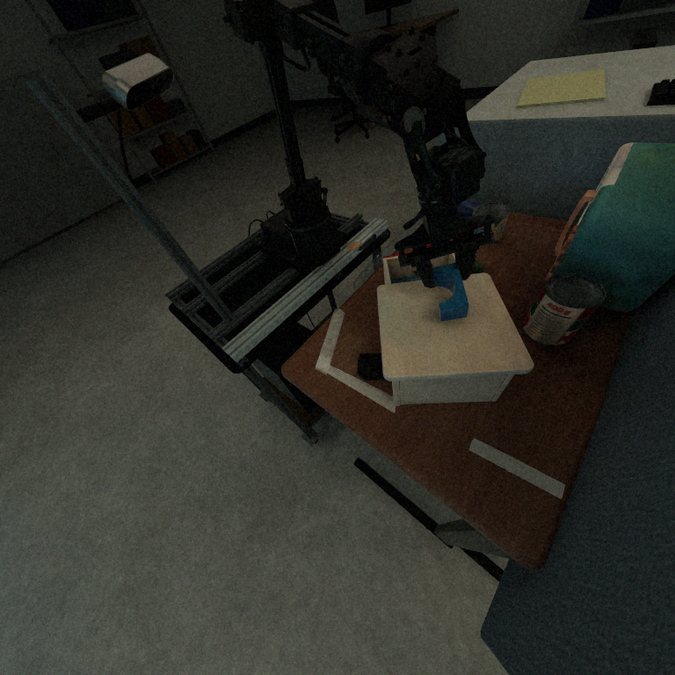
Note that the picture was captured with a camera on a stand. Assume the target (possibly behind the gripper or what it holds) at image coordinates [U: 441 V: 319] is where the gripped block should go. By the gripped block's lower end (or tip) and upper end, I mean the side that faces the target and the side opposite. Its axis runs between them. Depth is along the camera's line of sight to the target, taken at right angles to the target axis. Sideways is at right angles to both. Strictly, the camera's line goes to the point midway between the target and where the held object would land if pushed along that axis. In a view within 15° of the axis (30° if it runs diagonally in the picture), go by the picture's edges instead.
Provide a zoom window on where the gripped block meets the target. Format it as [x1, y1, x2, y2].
[330, 170, 640, 480]
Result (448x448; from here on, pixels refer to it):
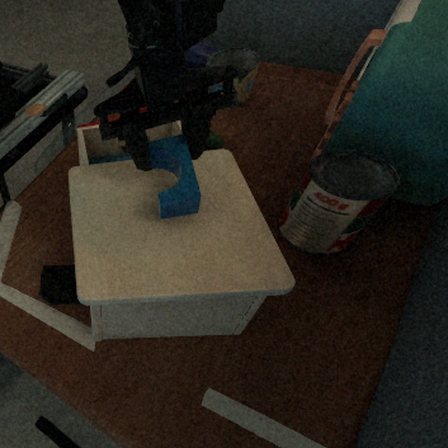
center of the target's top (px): (162, 215)
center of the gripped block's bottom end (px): (171, 185)
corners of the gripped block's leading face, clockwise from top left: (148, 161), (182, 153), (198, 213), (160, 219)
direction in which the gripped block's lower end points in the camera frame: [0.34, 0.39, 0.86]
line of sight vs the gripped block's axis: 31 degrees
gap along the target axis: 12 mm
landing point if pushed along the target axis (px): (170, 195)

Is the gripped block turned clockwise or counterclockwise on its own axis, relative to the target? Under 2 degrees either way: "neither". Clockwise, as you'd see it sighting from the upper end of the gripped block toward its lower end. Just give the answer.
neither

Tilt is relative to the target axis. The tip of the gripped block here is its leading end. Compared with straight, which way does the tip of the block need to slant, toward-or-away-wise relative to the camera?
Toward the camera

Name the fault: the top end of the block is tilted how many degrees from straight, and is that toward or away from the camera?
15 degrees toward the camera

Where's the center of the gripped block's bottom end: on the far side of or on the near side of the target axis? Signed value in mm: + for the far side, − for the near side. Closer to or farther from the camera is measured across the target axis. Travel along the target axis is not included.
25

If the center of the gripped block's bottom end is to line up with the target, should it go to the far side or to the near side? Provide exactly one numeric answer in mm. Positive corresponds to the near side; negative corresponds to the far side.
25

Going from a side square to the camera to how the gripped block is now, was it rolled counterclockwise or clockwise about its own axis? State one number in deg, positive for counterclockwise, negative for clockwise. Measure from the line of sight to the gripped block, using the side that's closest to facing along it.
13

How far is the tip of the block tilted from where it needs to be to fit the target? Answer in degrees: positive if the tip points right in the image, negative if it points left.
+4°

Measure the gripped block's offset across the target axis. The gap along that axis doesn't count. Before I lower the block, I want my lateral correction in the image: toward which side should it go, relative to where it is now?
The left.

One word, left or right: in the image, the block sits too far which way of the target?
right
